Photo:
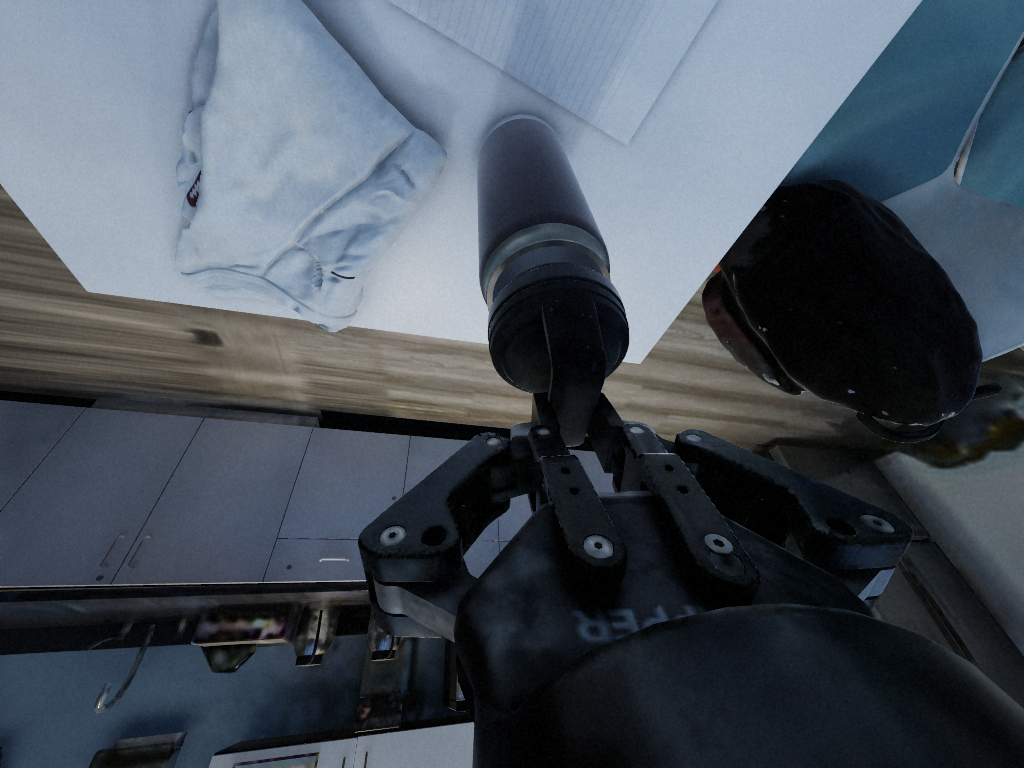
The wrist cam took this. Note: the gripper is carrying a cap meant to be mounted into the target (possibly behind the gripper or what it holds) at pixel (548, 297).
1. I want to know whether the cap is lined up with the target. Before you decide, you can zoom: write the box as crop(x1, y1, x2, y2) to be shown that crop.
crop(360, 170, 680, 490)
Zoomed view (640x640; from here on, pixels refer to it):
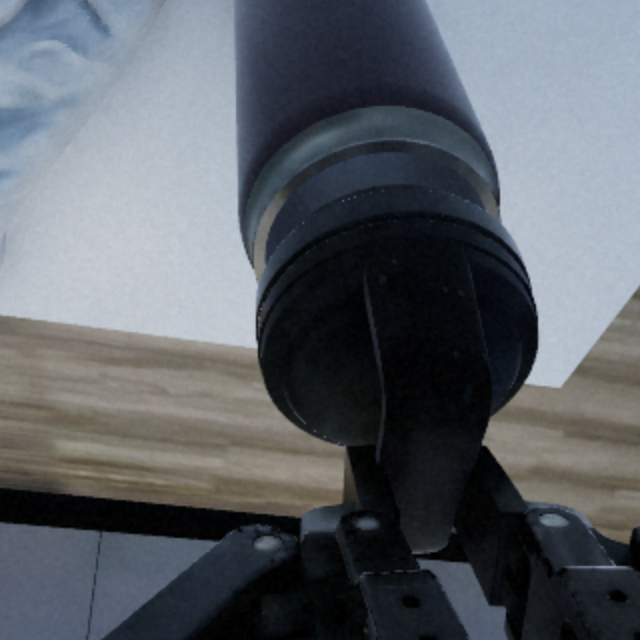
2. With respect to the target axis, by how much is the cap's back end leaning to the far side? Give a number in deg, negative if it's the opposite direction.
-1
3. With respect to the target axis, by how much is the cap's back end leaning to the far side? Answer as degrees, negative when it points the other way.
-1
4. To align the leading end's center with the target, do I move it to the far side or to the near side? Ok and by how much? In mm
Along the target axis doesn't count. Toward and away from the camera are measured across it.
1 mm to the far side
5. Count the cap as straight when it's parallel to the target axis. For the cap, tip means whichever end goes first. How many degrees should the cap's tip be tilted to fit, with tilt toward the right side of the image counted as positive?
-2°
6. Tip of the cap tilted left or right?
Right
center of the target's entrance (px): x=376, y=255
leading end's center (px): x=385, y=288
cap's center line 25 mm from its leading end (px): x=395, y=348
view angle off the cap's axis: 41 degrees
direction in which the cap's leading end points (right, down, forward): [-0.04, -0.78, 0.63]
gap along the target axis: 17 mm
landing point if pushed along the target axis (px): x=378, y=252
